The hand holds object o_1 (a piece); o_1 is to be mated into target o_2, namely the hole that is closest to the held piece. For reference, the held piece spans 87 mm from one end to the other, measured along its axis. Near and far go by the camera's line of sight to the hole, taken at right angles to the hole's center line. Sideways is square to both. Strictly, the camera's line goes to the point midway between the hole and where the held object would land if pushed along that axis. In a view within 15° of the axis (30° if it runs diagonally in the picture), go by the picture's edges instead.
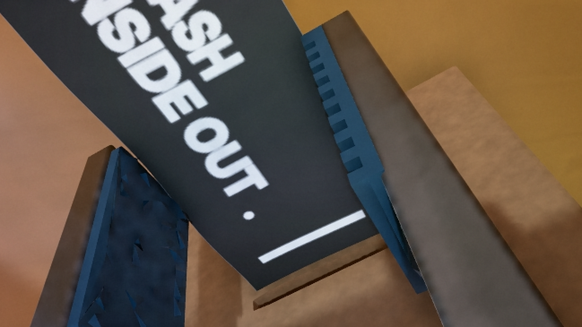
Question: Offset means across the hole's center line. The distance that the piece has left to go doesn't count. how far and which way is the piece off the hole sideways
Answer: 2 mm right
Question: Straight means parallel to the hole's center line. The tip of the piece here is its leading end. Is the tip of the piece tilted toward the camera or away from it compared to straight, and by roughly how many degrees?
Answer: Toward the camera, 2°
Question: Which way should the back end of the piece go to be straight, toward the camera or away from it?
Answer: Toward the camera, by 2°.
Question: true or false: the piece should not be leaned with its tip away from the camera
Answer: false
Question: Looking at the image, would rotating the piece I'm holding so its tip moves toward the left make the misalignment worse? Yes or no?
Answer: Yes
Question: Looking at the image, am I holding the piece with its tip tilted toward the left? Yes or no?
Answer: Yes
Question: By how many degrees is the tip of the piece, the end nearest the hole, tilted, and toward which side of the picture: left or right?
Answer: 2° to the left
